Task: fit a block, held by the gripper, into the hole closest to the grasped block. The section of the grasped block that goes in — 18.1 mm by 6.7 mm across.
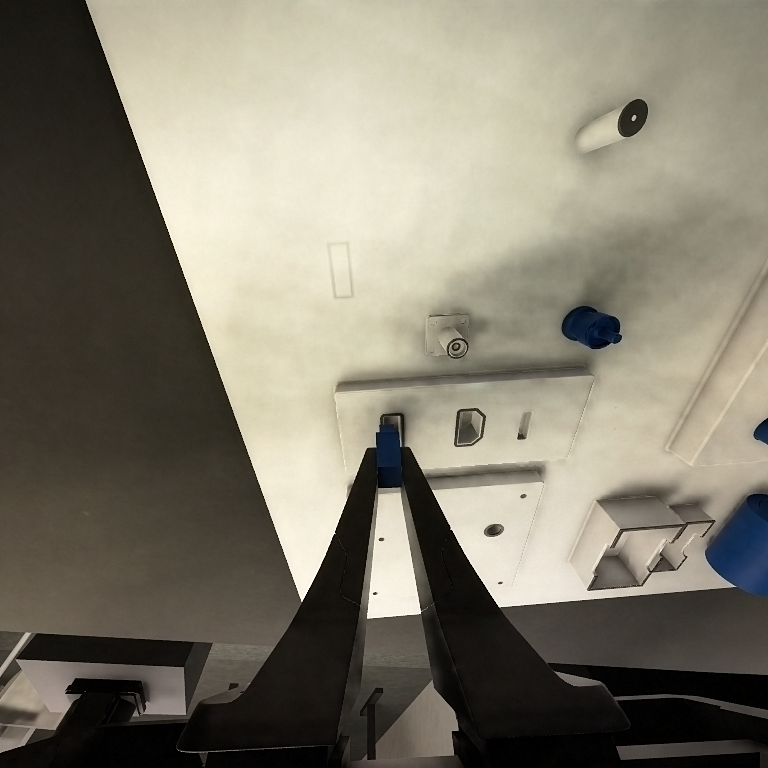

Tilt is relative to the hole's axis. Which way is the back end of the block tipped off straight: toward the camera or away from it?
The back end is tipped toward the camera.
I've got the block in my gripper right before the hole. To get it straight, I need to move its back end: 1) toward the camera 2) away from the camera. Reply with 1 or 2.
2
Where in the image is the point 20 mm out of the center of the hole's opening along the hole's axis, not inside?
(396,463)
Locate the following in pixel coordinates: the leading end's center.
(387,442)
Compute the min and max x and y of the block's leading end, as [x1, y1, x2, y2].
[379, 424, 394, 459]
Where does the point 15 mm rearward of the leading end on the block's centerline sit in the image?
(388,460)
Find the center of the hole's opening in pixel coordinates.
(392,433)
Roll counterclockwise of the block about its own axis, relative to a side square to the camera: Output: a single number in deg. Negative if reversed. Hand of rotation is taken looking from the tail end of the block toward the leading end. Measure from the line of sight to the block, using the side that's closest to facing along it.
-2.4
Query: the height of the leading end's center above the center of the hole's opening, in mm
5.2 mm
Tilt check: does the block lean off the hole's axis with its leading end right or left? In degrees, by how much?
right, 0.6°
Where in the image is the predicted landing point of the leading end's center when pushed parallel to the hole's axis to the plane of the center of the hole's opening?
(386,434)
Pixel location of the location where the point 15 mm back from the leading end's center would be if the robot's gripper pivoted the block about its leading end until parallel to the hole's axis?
(389,465)
